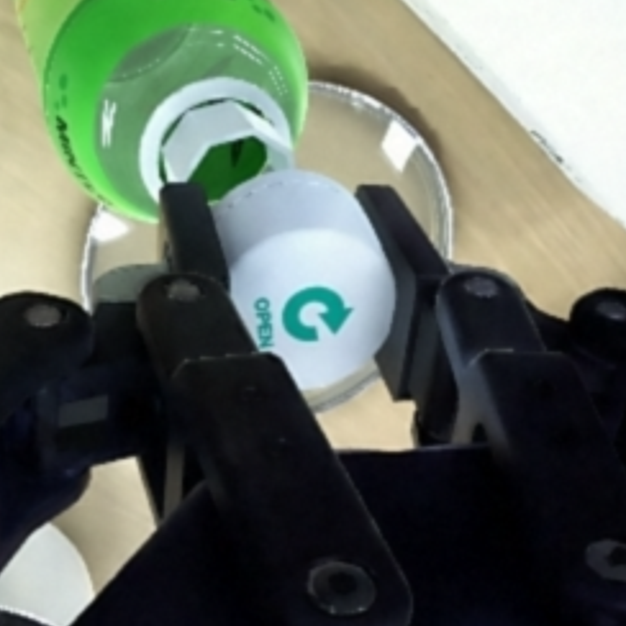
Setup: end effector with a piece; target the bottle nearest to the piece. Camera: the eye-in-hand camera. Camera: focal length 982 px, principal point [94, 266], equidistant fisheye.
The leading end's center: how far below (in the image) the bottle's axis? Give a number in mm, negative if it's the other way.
0

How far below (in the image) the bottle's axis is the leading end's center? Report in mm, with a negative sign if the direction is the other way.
0

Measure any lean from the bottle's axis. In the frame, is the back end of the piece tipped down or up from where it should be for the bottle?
down

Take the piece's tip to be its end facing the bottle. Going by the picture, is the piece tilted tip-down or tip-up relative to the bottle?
tip-up

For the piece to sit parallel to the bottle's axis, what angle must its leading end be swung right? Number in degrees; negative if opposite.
-7

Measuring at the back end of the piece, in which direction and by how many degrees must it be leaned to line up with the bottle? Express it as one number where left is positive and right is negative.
-7°

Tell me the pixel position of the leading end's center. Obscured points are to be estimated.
[283, 248]

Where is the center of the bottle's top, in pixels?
[240, 188]

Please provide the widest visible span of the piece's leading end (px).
175 px

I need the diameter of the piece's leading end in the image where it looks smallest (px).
149 px

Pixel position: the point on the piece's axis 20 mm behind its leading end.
[305, 313]

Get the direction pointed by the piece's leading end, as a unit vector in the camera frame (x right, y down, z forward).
[0.00, -0.50, 0.86]

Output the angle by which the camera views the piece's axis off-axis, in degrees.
31°

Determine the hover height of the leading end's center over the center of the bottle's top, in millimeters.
25 mm

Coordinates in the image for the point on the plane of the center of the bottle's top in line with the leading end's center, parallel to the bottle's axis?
[244, 190]

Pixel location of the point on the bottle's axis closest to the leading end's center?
[279, 247]
